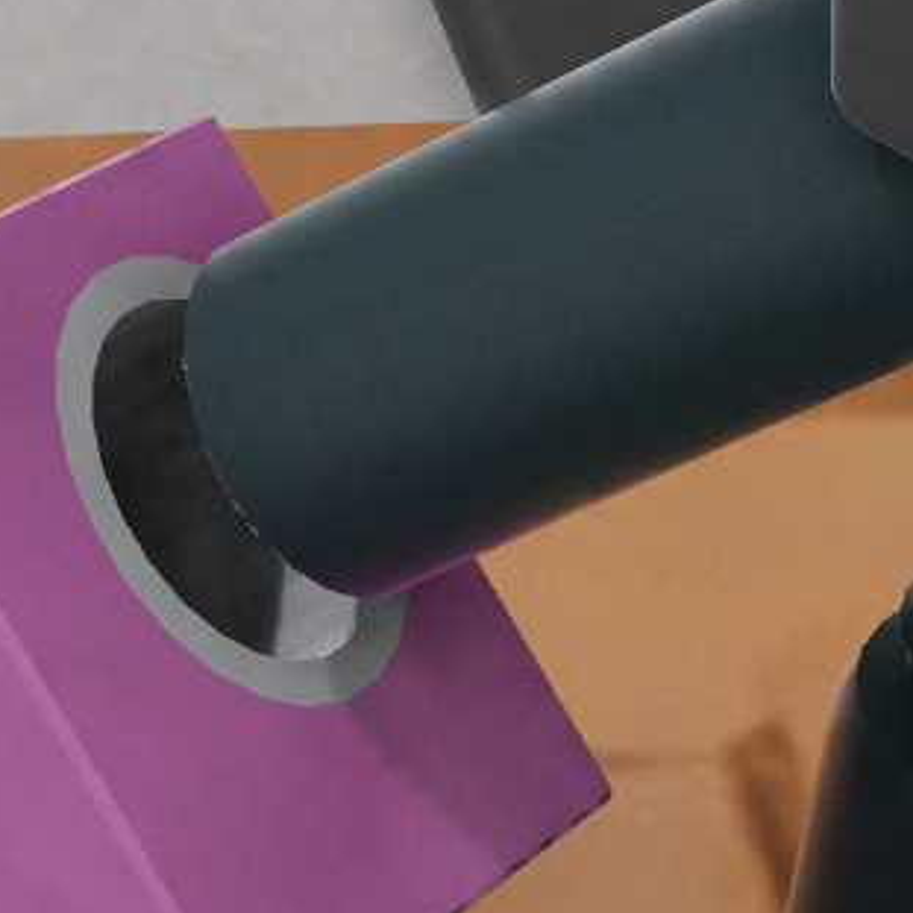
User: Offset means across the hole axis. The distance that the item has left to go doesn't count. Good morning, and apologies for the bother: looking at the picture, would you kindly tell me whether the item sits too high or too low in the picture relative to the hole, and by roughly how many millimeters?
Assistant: Too high, by 0.7 mm

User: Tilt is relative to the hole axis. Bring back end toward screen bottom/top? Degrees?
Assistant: Toward screen top, 4.6°
